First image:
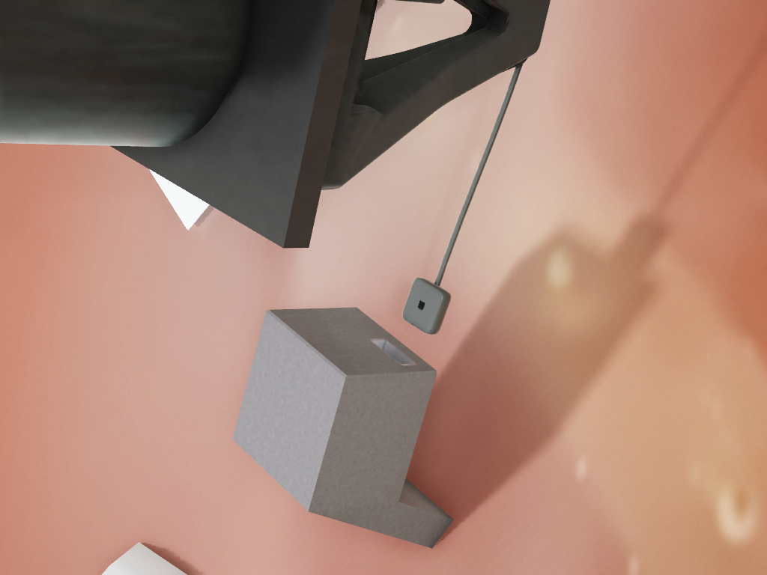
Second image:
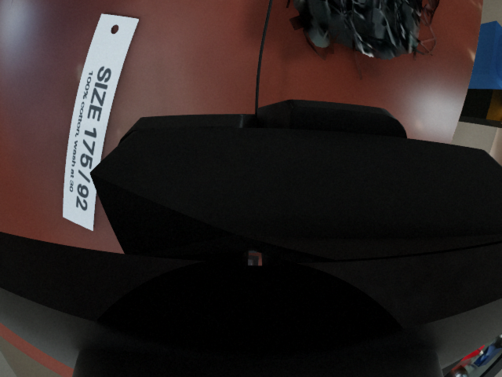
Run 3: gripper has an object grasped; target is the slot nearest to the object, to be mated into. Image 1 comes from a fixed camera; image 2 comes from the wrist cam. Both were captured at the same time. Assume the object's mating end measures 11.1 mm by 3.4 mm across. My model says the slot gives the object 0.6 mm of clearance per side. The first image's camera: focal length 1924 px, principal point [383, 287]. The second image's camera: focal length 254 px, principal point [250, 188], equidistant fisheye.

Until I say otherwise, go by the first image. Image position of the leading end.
[418, 327]

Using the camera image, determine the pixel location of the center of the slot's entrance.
[393, 351]

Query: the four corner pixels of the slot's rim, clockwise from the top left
[370, 340], [385, 339], [415, 363], [400, 364]

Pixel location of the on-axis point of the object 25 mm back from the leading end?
[455, 229]

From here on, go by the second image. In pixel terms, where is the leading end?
[248, 251]

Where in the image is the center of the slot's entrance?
[241, 261]

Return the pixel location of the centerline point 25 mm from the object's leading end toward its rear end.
[251, 218]

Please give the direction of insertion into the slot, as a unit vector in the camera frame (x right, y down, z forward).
[-0.09, 0.78, 0.62]

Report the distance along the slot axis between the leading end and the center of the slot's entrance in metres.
0.008 m

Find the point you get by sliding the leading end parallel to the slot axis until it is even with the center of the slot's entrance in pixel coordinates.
[247, 259]

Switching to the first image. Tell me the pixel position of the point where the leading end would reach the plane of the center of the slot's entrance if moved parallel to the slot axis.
[409, 357]

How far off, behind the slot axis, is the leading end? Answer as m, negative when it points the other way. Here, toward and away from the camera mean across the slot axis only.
-0.001

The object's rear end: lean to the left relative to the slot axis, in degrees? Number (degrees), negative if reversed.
-4

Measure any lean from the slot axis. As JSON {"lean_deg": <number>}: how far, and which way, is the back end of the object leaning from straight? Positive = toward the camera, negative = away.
{"lean_deg": -7}

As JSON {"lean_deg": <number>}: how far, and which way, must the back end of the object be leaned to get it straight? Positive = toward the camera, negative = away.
{"lean_deg": 7}

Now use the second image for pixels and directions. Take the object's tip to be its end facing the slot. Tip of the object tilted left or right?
Right

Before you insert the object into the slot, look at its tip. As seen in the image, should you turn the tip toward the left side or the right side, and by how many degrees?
The left side, 2 degrees

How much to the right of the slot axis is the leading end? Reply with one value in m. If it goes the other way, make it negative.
0.003

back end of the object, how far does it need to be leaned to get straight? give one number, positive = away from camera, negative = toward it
-8°
